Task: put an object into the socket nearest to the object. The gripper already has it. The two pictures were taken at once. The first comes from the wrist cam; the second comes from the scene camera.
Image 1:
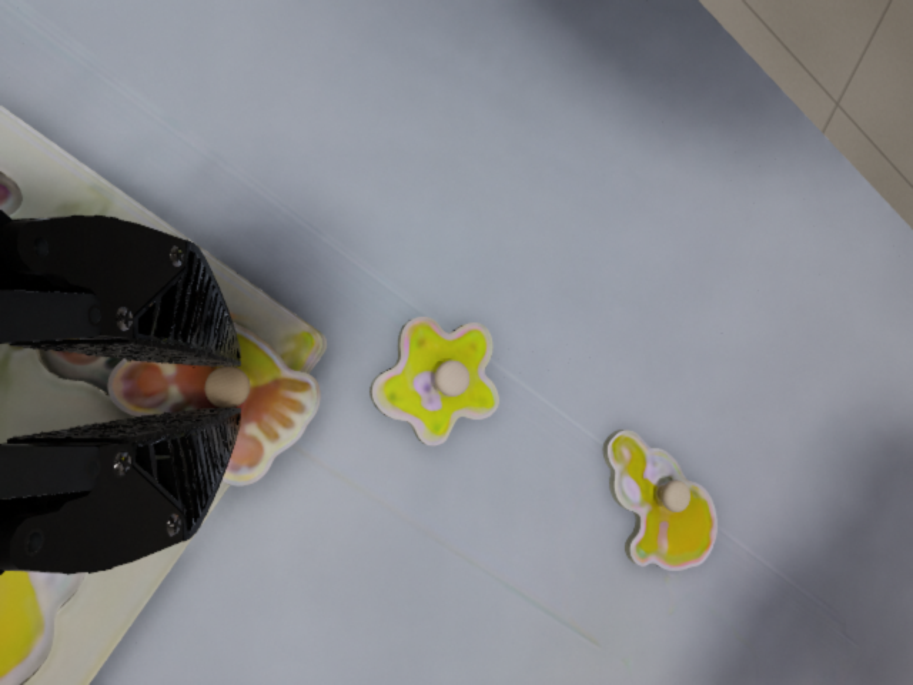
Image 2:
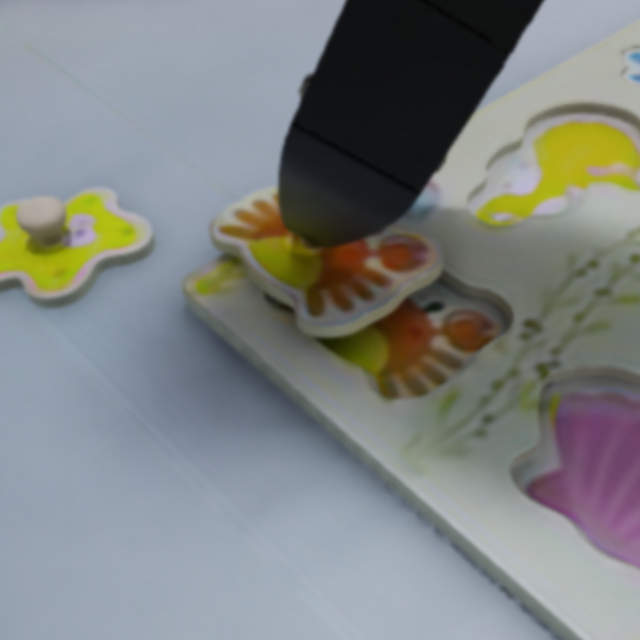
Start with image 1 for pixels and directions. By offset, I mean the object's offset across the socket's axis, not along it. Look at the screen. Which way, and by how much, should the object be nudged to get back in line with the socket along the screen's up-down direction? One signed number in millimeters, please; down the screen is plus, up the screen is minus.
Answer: -13 mm
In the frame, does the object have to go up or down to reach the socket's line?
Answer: It has to go up in the frame.
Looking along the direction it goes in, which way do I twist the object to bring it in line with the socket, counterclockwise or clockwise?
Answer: Twist it 2° counterclockwise.
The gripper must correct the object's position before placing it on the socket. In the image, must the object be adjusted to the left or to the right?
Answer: To the left
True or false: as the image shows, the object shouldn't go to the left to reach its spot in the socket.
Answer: False
